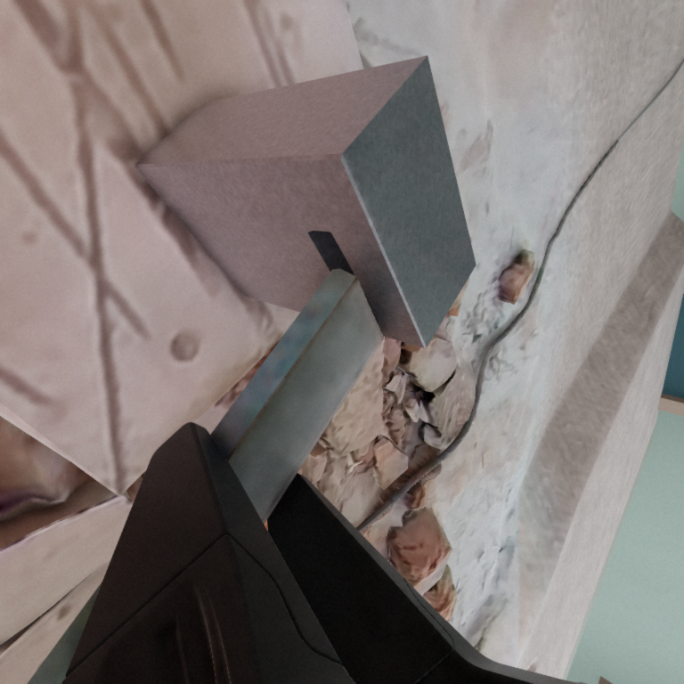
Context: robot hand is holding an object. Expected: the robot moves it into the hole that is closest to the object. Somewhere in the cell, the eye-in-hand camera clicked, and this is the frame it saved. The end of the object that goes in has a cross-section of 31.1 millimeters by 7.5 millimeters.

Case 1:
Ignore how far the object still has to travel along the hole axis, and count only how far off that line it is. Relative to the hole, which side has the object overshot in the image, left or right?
Right
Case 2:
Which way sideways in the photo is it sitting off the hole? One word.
right
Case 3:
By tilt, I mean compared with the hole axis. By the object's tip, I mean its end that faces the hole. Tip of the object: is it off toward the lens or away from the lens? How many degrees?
Toward the lens, 9°
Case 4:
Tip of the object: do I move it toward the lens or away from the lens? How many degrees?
Away from the lens, 9°
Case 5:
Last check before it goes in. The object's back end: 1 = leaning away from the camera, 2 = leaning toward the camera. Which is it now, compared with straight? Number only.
1
